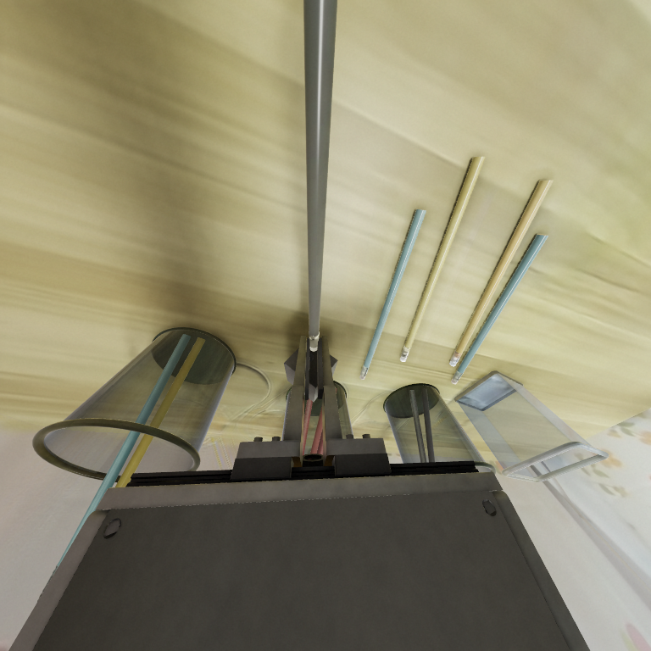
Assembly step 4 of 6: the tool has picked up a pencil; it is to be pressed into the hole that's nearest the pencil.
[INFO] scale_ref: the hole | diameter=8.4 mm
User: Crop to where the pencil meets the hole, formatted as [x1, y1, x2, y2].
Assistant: [260, 300, 360, 400]
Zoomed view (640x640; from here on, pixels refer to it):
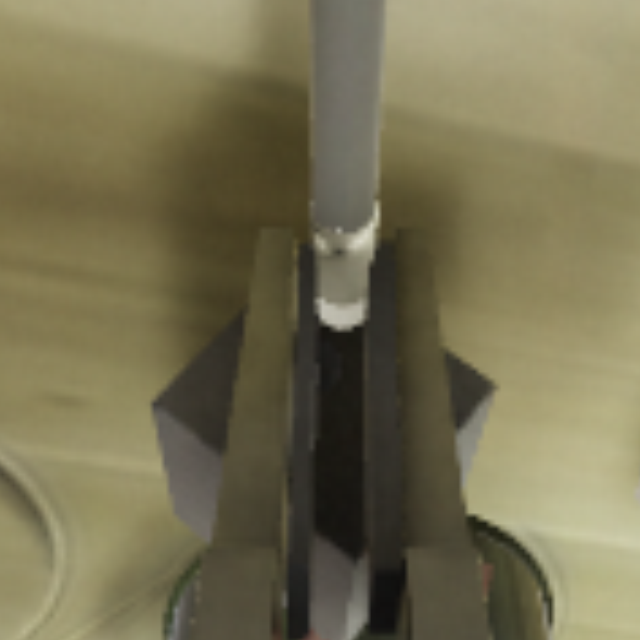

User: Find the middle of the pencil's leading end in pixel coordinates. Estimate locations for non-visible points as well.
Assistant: x=342, y=308

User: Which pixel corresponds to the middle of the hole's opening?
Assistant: x=312, y=364

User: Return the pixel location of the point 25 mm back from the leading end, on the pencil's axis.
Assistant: x=344, y=195

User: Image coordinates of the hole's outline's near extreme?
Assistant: x=310, y=393

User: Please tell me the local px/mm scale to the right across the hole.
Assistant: 7.2

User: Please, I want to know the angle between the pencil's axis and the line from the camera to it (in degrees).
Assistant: 30

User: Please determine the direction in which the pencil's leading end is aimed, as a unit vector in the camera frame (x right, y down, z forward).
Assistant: [-0.06, 0.59, 0.80]

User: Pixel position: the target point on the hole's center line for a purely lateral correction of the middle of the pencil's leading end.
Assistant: x=315, y=301

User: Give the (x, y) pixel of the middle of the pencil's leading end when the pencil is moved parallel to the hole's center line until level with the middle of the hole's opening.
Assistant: x=337, y=371

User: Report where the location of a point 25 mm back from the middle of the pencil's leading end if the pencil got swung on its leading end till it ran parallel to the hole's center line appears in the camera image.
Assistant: x=351, y=198

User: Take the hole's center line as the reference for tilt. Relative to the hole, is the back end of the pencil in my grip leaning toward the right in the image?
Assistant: No

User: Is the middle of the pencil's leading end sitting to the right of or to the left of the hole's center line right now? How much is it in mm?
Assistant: 3 mm right

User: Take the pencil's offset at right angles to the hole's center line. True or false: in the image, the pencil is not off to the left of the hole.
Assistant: True

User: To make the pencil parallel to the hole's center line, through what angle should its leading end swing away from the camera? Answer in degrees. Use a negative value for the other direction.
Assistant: 1
